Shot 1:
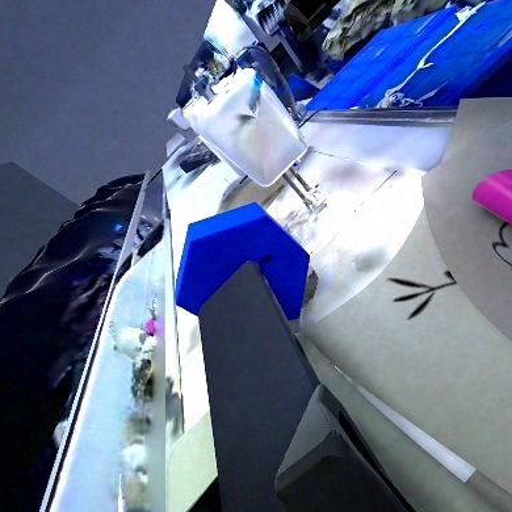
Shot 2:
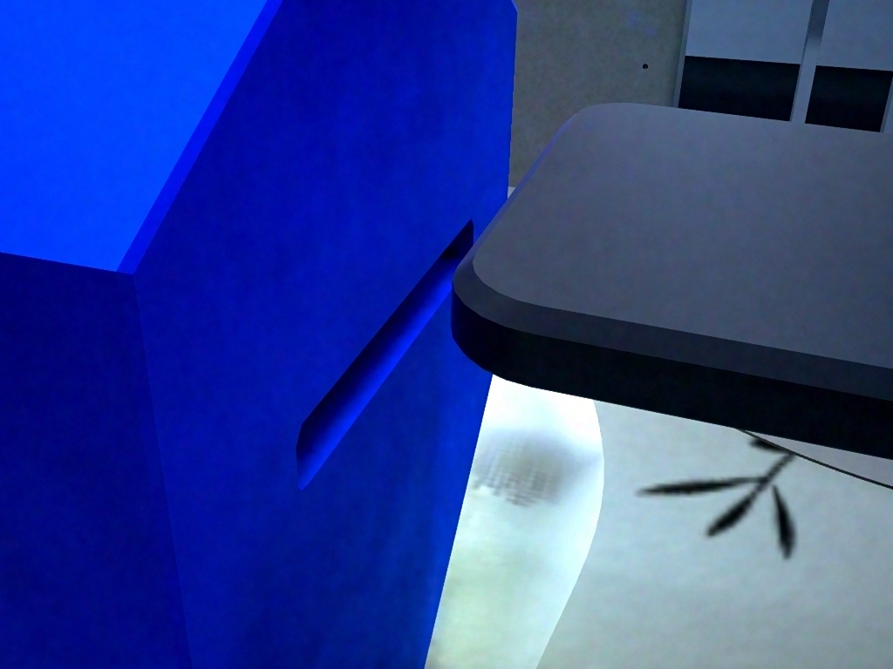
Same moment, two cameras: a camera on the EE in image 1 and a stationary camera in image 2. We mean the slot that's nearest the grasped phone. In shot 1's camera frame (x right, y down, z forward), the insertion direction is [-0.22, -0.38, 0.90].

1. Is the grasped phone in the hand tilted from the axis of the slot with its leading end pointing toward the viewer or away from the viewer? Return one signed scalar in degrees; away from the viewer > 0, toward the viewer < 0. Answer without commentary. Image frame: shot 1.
-1.1
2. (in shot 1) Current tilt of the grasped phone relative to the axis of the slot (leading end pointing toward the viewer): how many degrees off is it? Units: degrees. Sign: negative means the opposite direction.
1.1
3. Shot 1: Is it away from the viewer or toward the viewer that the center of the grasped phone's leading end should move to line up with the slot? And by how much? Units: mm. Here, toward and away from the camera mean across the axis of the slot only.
19 mm away
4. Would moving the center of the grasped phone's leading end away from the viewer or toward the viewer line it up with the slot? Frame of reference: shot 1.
Away
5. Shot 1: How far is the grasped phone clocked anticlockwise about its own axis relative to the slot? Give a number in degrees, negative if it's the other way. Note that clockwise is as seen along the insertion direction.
1.2
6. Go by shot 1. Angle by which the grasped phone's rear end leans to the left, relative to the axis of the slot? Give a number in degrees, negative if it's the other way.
-0.3
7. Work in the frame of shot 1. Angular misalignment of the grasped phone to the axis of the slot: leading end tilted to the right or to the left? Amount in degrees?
0.3° left
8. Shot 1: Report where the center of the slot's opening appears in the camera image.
[245, 279]
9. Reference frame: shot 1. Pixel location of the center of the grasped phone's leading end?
[225, 285]
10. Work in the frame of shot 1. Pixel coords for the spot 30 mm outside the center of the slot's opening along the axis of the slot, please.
[253, 300]
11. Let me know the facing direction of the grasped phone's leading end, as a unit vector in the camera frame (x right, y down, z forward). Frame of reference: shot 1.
[-0.23, -0.40, 0.89]
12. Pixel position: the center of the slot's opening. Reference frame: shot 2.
[404, 327]
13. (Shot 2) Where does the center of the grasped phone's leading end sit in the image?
[518, 200]
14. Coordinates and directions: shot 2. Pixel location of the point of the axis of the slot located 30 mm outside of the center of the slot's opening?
[596, 360]
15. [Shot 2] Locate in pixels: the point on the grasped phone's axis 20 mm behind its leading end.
[673, 224]
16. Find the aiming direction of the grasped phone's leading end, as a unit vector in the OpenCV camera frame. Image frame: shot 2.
[-0.95, -0.18, 0.25]
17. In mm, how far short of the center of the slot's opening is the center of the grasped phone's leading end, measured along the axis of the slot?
19 mm
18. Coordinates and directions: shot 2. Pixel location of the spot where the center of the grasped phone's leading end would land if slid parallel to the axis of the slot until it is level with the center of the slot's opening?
[383, 183]
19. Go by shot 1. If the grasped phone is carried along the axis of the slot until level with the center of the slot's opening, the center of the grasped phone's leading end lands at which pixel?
[222, 272]
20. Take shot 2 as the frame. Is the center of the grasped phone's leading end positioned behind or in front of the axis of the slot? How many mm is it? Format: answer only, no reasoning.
18 mm in front
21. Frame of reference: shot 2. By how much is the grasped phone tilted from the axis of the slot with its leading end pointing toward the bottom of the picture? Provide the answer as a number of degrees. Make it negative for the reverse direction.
-1.2
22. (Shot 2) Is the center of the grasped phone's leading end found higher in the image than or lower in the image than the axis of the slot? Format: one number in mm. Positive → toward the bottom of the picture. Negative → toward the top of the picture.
-20
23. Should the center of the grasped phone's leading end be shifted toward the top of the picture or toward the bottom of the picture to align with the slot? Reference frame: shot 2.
Down
